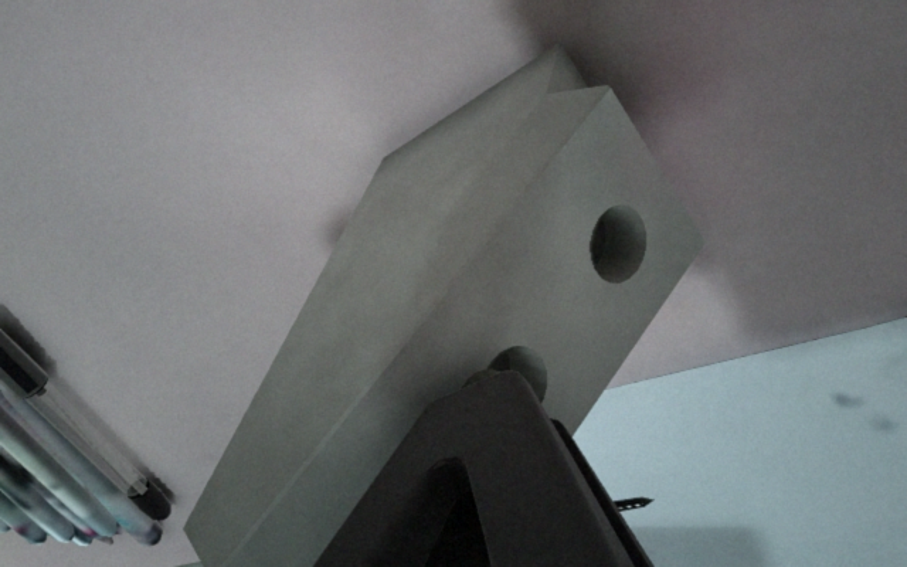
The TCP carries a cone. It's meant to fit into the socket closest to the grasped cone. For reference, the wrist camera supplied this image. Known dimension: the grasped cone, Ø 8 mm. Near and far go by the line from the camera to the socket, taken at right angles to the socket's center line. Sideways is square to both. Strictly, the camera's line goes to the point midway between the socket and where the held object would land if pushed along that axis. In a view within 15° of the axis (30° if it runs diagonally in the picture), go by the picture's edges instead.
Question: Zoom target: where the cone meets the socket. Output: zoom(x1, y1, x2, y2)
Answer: zoom(320, 260, 610, 550)
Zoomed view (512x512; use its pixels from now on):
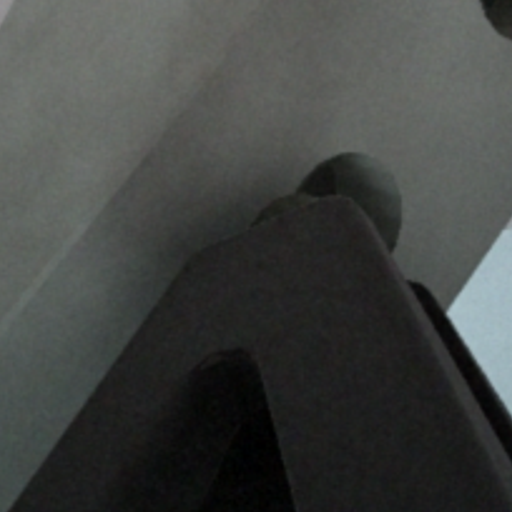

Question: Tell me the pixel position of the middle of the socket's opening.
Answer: (344,225)

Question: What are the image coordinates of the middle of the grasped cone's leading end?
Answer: (288,237)

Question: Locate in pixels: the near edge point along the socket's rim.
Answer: (289,202)

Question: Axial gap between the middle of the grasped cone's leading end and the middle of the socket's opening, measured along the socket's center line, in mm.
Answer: 3 mm

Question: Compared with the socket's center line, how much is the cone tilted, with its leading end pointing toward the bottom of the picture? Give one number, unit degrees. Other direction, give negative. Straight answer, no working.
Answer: -10

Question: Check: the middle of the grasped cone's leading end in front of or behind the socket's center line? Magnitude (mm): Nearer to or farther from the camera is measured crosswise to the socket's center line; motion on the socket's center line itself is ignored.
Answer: 7 mm in front
